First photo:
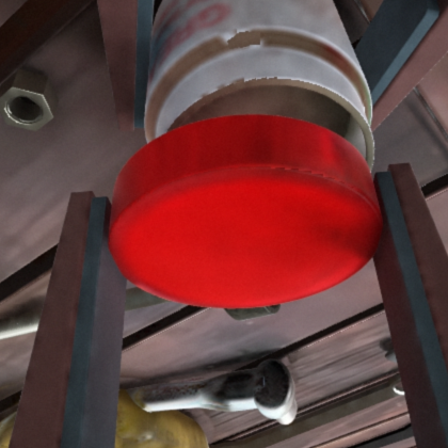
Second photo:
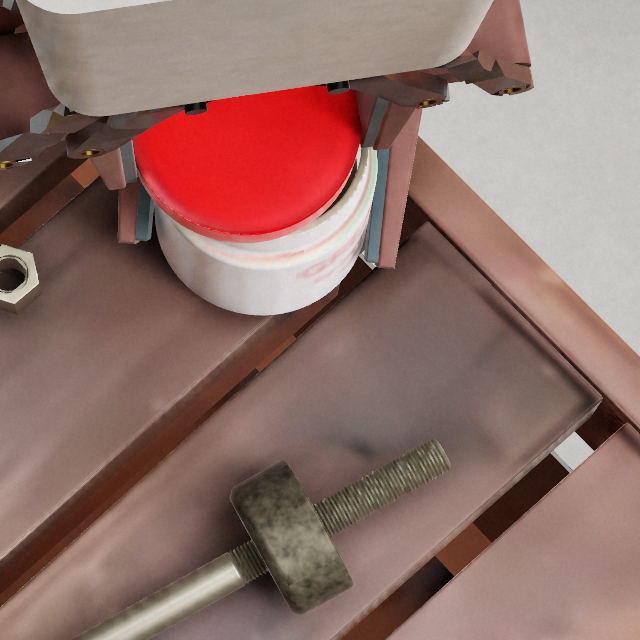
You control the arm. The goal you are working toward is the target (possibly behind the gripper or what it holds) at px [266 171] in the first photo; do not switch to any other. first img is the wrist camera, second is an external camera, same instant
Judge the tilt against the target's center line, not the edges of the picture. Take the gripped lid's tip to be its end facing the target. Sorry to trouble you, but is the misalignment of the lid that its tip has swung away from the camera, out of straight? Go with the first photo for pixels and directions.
No
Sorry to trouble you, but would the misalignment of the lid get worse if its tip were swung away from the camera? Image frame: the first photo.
No
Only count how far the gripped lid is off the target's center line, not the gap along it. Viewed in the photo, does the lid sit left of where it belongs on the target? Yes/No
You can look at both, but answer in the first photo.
Yes
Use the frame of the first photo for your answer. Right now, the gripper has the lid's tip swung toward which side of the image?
Right
